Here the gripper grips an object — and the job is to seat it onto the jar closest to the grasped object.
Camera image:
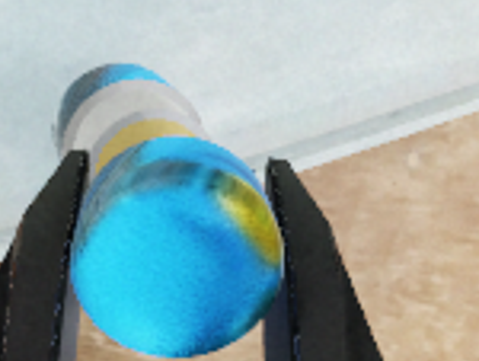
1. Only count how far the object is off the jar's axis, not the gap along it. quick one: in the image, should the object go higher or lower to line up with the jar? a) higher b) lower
a
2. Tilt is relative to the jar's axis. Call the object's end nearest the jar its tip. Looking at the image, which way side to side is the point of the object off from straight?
Right
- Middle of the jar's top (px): (153, 175)
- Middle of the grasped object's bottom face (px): (175, 226)
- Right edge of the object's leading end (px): (271, 224)
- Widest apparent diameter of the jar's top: 137 px
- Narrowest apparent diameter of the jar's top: 126 px
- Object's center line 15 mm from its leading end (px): (177, 262)
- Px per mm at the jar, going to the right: 5.0
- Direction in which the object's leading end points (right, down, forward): [-0.03, -0.17, 0.98]
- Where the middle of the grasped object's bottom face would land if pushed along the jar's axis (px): (150, 190)
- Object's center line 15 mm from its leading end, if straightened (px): (199, 261)
